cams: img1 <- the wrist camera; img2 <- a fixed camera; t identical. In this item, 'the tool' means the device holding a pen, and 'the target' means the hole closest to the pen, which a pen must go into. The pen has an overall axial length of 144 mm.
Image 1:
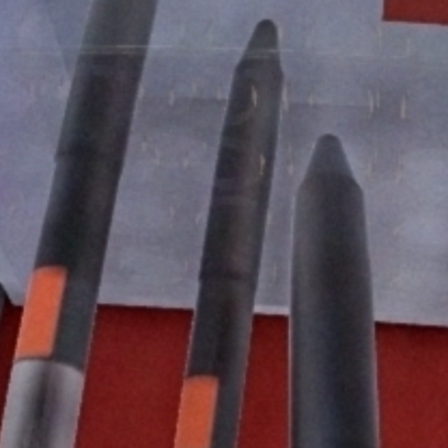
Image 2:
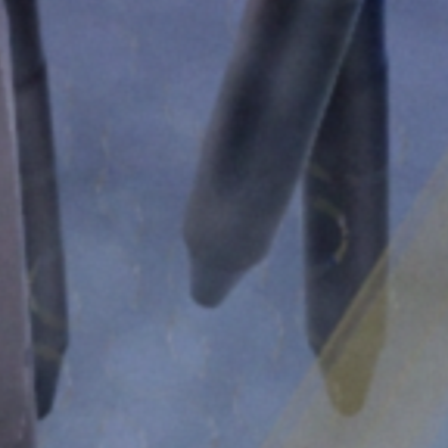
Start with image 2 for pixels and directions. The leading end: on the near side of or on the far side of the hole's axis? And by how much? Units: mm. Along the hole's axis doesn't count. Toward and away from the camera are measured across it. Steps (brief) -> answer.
Image 2: leading end at [205, 298], hole at [226, 328]
Image 1: leading end at [328, 139], hole at [327, 107]
Let g be the gap along the axis, d the offset away from image 2's camera, and s the offset to the right in image 2
s ≈ -2.4 mm
In image 2 it looks 3.3 mm out along the axis: 0.69 g + 0.72 d = 3.3
In image 1 it looks 0.5 mm across the axis (right is positive): -0.87 d - 0.49 s = 0.5
Solving: g = 4.0 mm, d = 0.8 mm
Answer: Far side, 0.8 mm
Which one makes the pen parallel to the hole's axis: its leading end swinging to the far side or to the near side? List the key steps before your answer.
If it were straight, the pen would be seen about 44° from end-on
It's seen about 34° from end-on
Its back end leans 44 - 34 = 10° to the near side, so its leading end points to the far side
Answer: Near side
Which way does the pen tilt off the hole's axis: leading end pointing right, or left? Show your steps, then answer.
Leading end at [205, 298]
30 mm back along its center line: [258, 140]
If it were straight, that would be at [209, 94]
The difference has a component of 50.1 px right
At about 9.77 px/mm, that's 50.1 / 9.77 = 5.1 mm
Its back end leans asin(5.1 / 30) = 10° that way, so its leading end points left
Answer: Left
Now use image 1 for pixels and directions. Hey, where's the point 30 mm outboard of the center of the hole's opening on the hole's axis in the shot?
[308, 284]
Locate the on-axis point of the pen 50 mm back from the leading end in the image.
[333, 413]
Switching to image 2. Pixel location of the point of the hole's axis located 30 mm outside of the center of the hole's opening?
[231, 128]
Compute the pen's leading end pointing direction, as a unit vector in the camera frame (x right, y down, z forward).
[-0.21, 0.49, 0.85]
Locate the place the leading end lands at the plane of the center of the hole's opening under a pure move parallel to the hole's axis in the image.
[205, 323]
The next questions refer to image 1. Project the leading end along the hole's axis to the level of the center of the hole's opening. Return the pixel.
[330, 118]
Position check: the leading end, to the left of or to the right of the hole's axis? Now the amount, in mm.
Right, 0.5 mm
